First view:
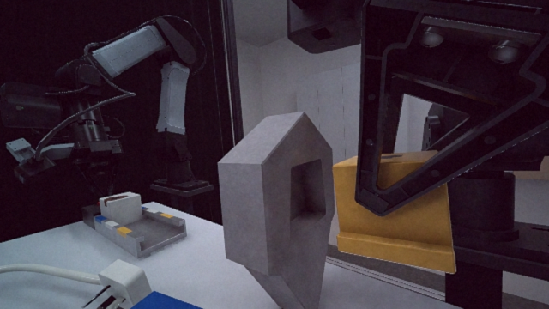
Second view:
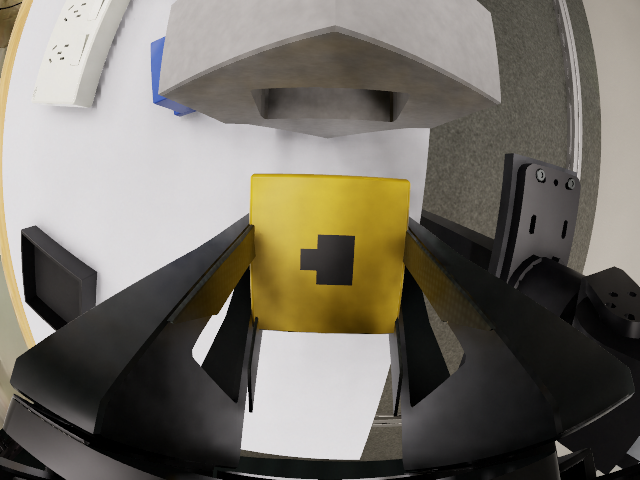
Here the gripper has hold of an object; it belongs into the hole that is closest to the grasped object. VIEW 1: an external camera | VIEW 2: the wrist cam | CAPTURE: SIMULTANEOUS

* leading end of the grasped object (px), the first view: (348, 195)
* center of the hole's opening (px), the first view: (309, 195)
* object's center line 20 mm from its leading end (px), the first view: (385, 197)
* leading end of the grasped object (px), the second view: (329, 178)
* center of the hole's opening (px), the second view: (329, 106)
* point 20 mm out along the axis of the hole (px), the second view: (328, 162)
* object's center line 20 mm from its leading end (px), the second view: (327, 236)
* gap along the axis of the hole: 25.7 mm
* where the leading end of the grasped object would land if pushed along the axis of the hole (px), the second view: (331, 105)
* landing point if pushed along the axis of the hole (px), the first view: (309, 191)
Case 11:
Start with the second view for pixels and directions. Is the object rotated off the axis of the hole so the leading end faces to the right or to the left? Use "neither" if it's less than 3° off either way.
neither
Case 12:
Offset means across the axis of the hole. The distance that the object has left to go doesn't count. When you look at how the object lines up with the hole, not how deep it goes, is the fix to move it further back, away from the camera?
Yes
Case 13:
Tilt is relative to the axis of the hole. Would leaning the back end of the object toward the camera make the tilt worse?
Yes
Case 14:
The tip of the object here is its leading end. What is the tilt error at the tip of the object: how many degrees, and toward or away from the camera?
4° away from the camera
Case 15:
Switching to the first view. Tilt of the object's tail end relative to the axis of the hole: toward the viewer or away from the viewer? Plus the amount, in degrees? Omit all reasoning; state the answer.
2° toward
